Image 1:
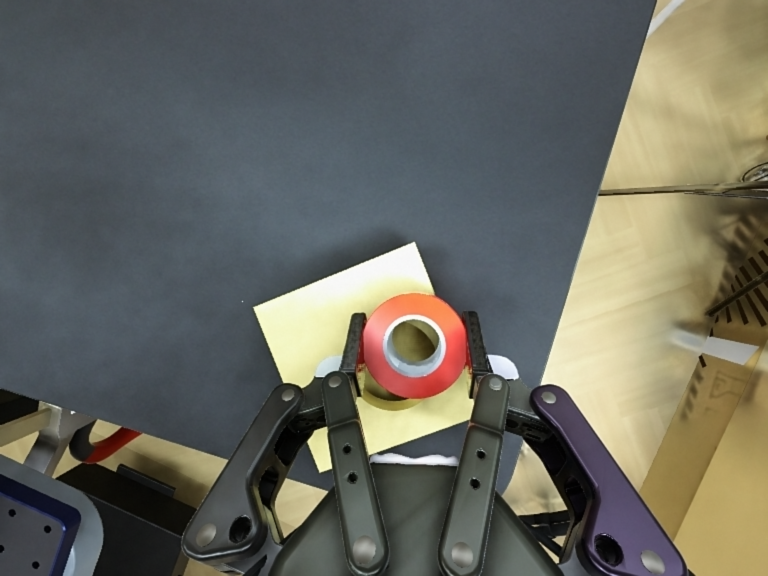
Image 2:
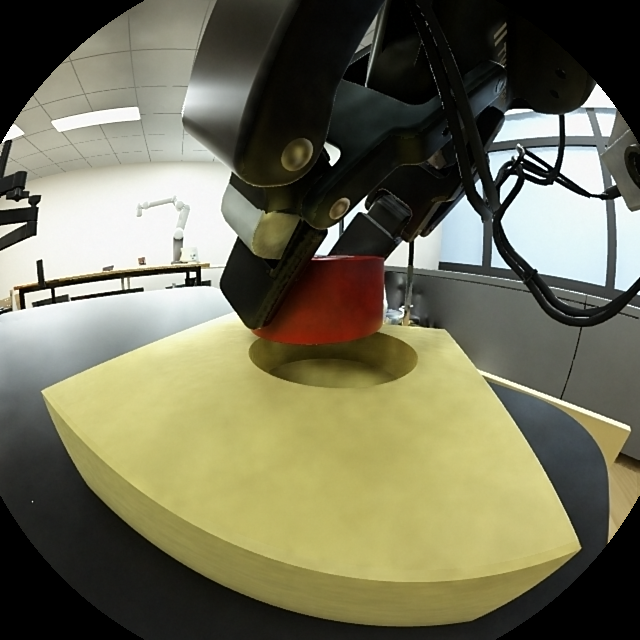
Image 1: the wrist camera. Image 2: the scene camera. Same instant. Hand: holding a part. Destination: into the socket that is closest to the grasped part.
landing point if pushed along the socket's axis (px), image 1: (415, 336)
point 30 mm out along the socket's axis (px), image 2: (337, 249)

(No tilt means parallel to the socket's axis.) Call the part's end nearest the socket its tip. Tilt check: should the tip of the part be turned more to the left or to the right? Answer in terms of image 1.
left

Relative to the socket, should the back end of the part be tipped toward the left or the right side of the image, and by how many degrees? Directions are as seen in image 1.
Toward the right side, 4 degrees

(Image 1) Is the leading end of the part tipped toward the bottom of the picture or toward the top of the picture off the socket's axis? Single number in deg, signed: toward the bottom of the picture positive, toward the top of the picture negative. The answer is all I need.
1
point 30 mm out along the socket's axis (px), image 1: (389, 382)
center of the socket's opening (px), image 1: (392, 365)
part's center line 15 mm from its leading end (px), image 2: (314, 282)
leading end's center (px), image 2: (316, 320)

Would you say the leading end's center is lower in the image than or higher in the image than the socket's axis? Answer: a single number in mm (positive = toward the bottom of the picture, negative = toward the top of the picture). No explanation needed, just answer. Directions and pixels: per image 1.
-16.9

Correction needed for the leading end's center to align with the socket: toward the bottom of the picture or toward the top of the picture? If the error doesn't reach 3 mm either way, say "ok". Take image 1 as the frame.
down
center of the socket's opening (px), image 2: (333, 347)
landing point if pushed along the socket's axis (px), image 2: (315, 329)

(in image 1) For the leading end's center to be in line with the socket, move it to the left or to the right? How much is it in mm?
13.0 mm left
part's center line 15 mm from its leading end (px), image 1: (414, 342)
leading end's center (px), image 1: (415, 337)
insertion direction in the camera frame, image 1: [0.07, -0.04, 1.00]

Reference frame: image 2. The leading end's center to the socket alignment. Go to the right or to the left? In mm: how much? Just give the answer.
6.4 mm right

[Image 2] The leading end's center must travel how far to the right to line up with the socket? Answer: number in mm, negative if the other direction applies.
6.4
